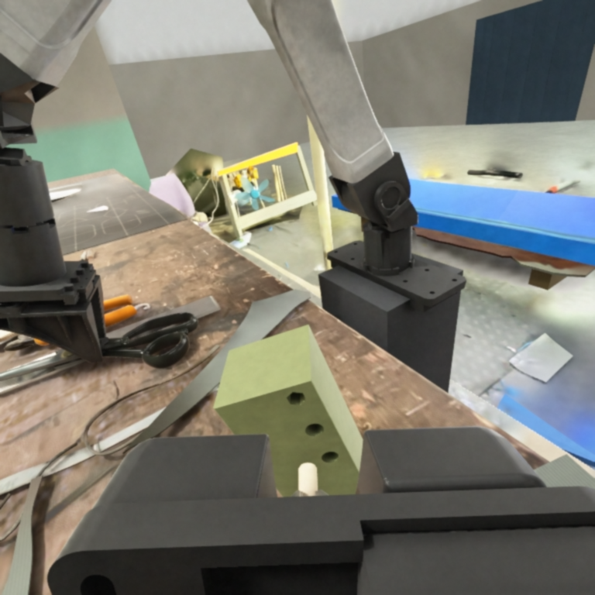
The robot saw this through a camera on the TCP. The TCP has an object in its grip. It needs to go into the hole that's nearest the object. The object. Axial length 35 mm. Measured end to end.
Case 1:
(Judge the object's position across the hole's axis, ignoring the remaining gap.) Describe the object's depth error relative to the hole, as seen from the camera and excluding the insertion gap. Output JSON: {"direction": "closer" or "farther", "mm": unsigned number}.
{"direction": "farther", "mm": 5}

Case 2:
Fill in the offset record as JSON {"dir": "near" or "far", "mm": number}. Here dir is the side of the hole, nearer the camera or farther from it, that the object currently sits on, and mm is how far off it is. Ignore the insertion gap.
{"dir": "far", "mm": 5}

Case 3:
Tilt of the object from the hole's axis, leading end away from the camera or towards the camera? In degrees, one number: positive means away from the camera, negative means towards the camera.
-13

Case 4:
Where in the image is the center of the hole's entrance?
(314, 430)

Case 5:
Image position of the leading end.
(307, 465)

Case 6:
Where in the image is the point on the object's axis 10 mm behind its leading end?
(308, 489)

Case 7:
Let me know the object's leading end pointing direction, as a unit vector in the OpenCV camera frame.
[0.00, -0.69, 0.73]

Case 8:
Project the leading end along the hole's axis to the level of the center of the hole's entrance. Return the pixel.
(306, 436)
